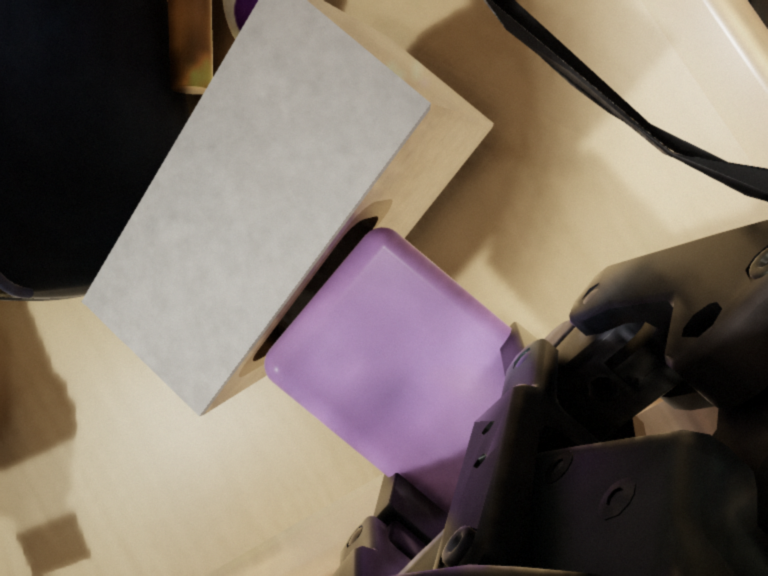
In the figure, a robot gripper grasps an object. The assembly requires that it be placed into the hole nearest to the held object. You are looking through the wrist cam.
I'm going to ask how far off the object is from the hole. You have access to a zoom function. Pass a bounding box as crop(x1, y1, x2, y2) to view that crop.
crop(100, 60, 500, 460)
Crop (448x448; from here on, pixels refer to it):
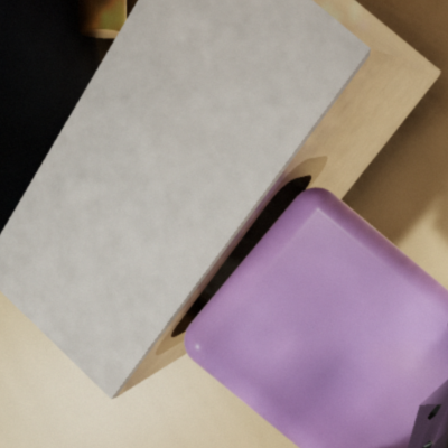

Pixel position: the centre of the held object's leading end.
[244, 259]

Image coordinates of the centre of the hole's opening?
[241, 257]

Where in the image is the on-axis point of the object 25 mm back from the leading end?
[326, 327]

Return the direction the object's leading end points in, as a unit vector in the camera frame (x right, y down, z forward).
[-0.77, -0.64, -0.04]

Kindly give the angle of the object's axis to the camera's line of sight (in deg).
88

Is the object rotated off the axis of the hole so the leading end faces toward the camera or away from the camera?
Toward

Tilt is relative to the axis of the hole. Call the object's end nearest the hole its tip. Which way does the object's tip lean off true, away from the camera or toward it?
Toward

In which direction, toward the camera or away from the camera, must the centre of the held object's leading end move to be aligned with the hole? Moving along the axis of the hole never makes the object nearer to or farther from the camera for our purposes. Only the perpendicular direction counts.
Away

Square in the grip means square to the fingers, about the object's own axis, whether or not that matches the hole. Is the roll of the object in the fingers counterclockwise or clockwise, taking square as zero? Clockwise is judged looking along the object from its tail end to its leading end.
Clockwise

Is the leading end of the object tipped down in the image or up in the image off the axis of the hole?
Down

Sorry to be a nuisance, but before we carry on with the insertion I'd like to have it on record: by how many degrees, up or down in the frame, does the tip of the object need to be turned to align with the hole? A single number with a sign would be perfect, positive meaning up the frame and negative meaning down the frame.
+3°

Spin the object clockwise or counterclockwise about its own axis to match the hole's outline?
Counterclockwise

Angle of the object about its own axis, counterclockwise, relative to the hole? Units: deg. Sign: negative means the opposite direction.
-22
